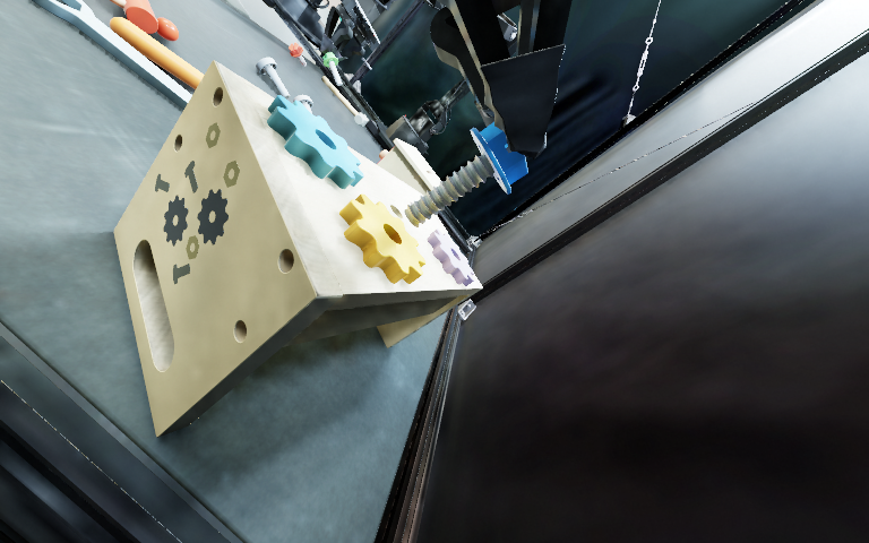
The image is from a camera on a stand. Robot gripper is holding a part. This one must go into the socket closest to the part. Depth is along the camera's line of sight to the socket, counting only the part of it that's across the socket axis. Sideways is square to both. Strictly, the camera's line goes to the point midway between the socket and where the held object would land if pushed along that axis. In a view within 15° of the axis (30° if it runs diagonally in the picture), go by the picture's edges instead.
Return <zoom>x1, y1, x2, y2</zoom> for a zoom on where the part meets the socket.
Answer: <zoom>360, 150, 480, 270</zoom>
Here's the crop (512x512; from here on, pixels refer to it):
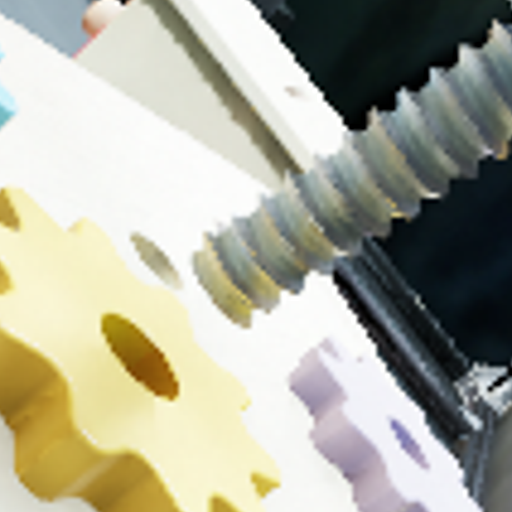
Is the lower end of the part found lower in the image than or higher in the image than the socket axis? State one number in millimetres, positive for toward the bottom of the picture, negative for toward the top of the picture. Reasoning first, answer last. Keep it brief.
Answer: Leading end at [216, 293], socket at [141, 356]
Gap along the axis ≈ 12.5 mm
Pushed straight in, it lands at [143, 356]
Its miss has a component of 1.3 px toward the bottom of the picture
Scale that way ≈ 8.18 px/mm
Offset = 1.3 / 8.18 = 0.2 mm
=> 0.2
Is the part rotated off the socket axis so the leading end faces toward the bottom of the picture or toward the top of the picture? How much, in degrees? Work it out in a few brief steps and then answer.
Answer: Leading end at [216, 293]
30 mm back along its center line: [425, 149]
If it were straight, that would be at [410, 127]
The difference has a component of 26.5 px toward the bottom of the picture
At about 9.01 px/mm, that's 26.5 / 9.01 = 2.9 mm
Its tail end leans asin(2.9 / 30) = 6° that way, so its leading end points toward the top of the picture
=> Up, 6°
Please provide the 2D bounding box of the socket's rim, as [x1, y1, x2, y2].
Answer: [101, 312, 179, 399]
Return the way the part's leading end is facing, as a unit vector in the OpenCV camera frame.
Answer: [-0.82, 0.49, 0.29]
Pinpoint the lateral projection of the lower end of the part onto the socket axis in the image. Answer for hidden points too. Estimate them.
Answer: [214, 293]
